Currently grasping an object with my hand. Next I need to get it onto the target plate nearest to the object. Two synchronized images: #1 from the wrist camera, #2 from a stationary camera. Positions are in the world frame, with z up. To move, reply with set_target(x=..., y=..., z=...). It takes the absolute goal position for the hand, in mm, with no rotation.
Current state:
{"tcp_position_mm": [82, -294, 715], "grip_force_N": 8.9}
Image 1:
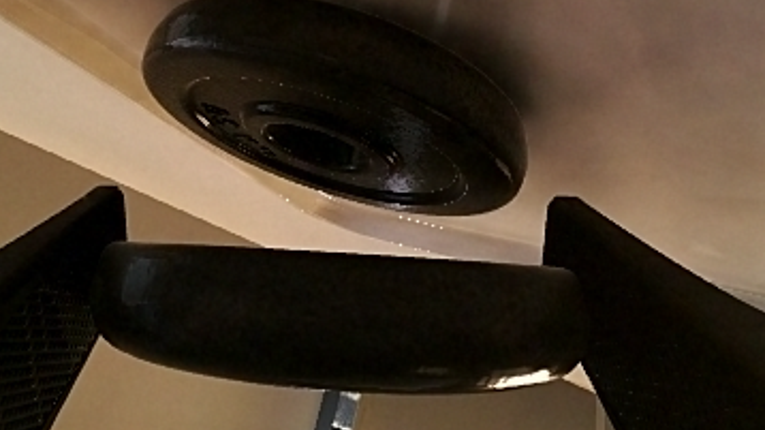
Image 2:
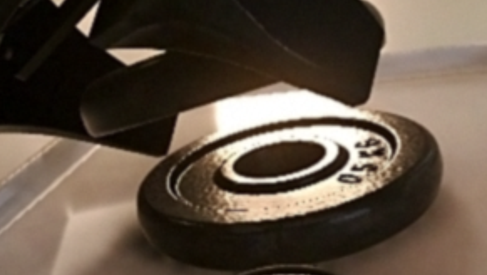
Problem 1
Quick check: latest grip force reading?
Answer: 8.9 N
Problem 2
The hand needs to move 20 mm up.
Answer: set_target(x=82, y=-294, z=735)
